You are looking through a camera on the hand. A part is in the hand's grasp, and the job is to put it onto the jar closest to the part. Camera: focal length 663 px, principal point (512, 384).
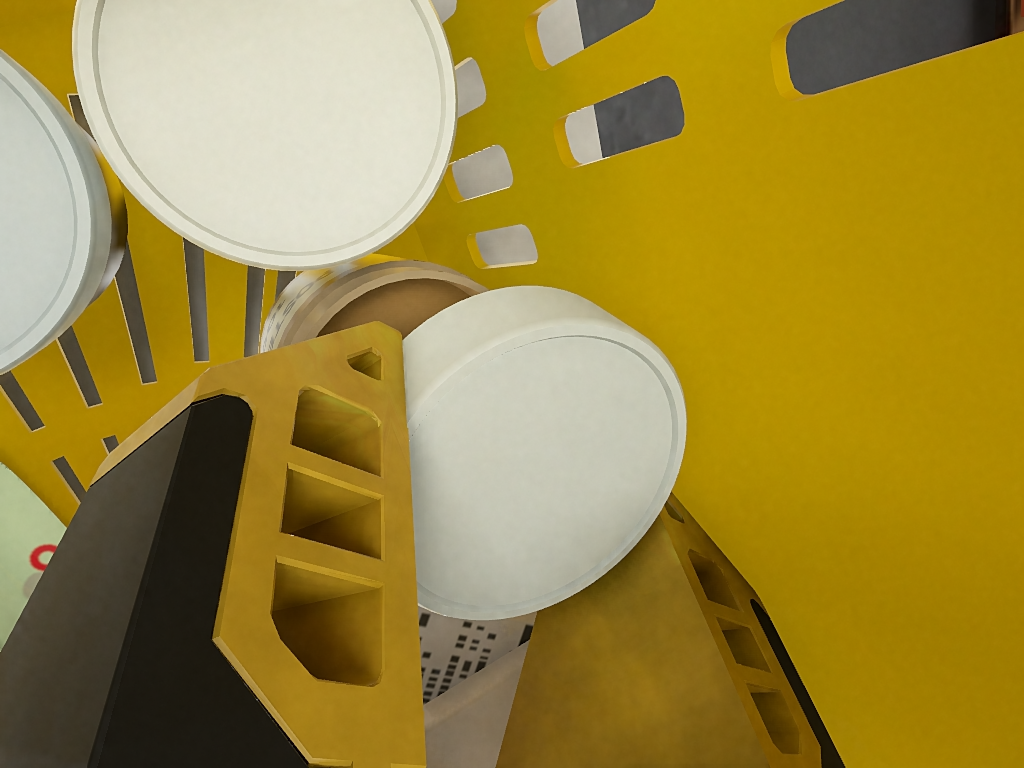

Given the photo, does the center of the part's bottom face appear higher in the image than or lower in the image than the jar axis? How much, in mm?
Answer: Lower, 3.5 mm

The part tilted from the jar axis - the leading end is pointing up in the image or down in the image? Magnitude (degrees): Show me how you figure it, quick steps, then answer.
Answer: Leading end at (505, 437)
10 mm back along its center line: (530, 468)
If it were straight, that would be at (529, 455)
The difference has a component of 14.0 px down in the image
At about 5.96 px/mm, that's 14.0 / 5.96 = 2.3 mm
Its back end leans asin(2.3 / 10) = 13° that way, so its leading end points up in the image
Answer: Up, 13°

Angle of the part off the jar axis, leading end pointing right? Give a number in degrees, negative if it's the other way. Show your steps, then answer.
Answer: Leading end at (505, 437)
10 mm back along its center line: (530, 468)
If it were straight, that would be at (529, 455)
The difference has a component of 2.0 px right
At about 5.78 px/mm, that's 2.0 / 5.78 = 0.3 mm
Its back end leans asin(0.3 / 10) = 2° that way, so its leading end points left
Answer: -2

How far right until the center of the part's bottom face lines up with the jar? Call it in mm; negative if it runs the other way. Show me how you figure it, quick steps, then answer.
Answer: Leading end at (505, 437), jar at (423, 403)
Gap along the axis ≈ 14.7 mm
Pushed straight on, it lands at (475, 415)
Its miss has a component of 51.7 px right
Scale that way ≈ 5.11 px/mm
Offset = 51.7 / 5.11 = 10.1 mm
Answer: -10.1
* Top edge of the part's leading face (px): (522, 284)
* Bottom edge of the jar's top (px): (427, 525)
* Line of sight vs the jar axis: 21°
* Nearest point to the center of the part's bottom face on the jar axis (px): (448, 424)
